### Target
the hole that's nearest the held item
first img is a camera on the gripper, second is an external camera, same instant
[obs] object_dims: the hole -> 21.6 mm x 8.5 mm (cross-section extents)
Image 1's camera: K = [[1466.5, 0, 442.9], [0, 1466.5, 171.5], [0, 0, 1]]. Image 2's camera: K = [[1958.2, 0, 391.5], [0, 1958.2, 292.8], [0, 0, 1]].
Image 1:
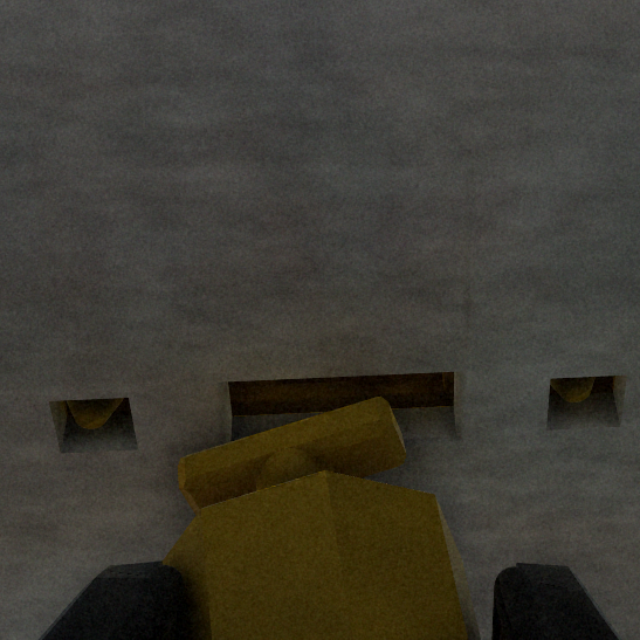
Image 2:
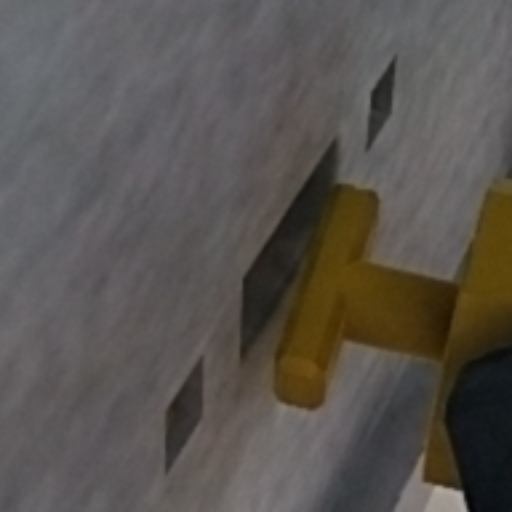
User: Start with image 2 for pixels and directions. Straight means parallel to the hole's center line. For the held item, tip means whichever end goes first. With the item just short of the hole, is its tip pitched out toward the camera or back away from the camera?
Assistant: Out toward the camera
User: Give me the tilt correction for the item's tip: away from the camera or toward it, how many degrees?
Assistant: Away from the camera, 7°
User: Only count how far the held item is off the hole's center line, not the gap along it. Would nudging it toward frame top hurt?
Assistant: No
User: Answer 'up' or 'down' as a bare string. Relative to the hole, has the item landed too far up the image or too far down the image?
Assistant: down
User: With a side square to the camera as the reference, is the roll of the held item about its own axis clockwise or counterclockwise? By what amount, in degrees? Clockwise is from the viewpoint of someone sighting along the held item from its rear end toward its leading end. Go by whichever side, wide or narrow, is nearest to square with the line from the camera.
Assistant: Clockwise, 34°
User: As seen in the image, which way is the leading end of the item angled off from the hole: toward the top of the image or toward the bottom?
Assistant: bottom
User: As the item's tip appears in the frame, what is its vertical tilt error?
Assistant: Tip tilted down
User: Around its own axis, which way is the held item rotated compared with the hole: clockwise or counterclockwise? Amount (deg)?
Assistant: Counterclockwise, 14°
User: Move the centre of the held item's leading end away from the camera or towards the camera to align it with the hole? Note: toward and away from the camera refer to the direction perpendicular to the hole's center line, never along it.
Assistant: Away
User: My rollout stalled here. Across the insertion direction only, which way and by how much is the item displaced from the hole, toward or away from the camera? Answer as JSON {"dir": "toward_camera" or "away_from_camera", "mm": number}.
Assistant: {"dir": "toward_camera", "mm": 4}
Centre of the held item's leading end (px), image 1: [289, 441]
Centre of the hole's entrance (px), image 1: [342, 414]
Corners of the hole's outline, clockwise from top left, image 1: [222, 387], [457, 376], [456, 440], [230, 451]
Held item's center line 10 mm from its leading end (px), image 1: [302, 532]
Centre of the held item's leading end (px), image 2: [302, 288]
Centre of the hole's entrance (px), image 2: [292, 243]
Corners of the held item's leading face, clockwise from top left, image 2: [334, 173], [330, 221], [269, 406], [270, 362]
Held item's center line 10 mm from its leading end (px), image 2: [416, 315]
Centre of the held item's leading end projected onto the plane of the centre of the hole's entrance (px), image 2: [271, 278]
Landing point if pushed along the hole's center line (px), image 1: [290, 418]
